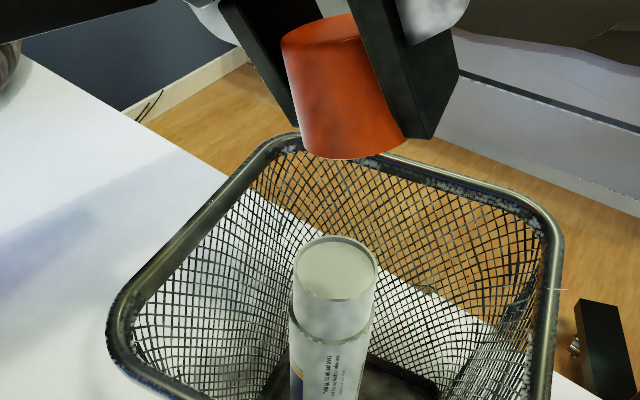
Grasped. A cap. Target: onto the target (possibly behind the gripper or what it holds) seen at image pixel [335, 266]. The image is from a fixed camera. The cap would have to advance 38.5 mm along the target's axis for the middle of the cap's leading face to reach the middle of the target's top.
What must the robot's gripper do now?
Tilt the cap's top 15° to the right and 10° nearer to the camera, pivoting on its leading end. Move the cap 2.6 mm to the left and 10.3 mm nearer to the camera. Then guide it straight on.
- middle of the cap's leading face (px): (359, 132)
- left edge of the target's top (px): (293, 261)
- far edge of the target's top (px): (338, 235)
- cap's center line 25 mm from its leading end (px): (340, 26)
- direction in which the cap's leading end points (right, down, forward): [0.20, 0.83, 0.51]
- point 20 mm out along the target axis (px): (340, 216)
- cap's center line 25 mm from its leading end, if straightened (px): (370, 30)
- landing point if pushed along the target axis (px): (347, 240)
